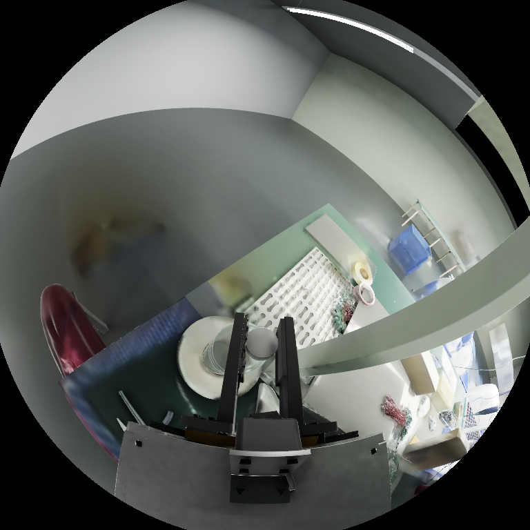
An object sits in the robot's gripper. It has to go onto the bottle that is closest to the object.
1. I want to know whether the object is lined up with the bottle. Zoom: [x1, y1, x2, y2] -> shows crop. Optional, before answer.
[210, 300, 310, 400]
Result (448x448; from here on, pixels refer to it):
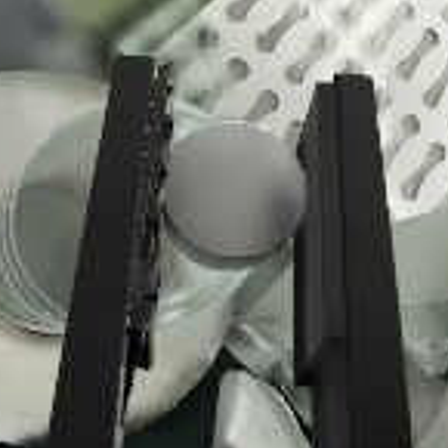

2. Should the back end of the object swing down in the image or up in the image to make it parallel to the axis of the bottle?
Down

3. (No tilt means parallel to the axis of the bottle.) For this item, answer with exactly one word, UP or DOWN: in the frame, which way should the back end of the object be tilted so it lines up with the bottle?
DOWN

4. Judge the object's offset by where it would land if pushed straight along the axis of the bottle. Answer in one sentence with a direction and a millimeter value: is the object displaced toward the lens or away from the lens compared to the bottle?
It is displaced 7.0 mm toward the lens.

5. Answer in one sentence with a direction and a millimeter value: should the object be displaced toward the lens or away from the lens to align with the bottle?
It should be displaced 7.0 mm away from the lens.

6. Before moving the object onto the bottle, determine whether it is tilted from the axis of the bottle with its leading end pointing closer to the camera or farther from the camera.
Farther

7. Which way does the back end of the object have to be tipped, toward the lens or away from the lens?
Away from the lens

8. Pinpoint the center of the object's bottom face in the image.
[227, 206]

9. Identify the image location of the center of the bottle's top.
[230, 170]

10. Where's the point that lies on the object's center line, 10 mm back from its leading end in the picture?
[232, 193]

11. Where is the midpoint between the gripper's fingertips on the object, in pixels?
[236, 116]

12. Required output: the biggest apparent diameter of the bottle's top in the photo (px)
113

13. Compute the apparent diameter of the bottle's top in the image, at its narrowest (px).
103

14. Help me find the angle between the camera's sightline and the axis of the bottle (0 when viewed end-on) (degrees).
25

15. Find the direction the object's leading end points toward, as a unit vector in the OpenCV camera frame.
[-0.11, 0.60, 0.79]

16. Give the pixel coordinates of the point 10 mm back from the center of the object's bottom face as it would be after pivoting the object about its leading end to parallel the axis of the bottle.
[248, 197]

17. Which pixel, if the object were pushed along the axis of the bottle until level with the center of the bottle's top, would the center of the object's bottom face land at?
[213, 211]

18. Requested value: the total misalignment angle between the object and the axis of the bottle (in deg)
17
